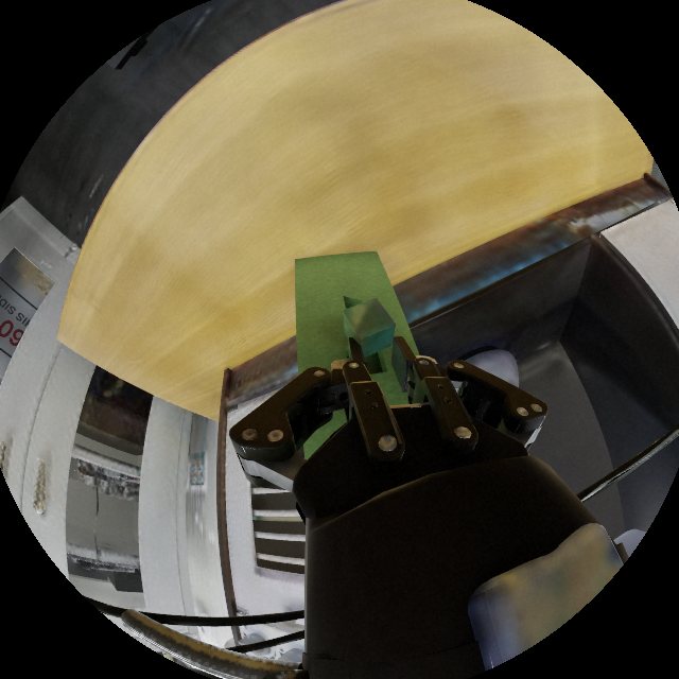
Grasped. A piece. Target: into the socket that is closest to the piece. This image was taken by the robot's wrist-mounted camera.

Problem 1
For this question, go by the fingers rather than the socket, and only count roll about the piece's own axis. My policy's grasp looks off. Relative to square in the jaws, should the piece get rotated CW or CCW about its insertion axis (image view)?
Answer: CW
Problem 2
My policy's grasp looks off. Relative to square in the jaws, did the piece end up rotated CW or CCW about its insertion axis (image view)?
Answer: CCW
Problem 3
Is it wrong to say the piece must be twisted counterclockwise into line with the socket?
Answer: Yes
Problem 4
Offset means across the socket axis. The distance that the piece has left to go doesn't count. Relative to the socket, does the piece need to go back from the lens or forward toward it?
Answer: Forward toward the lens, 6 mm.
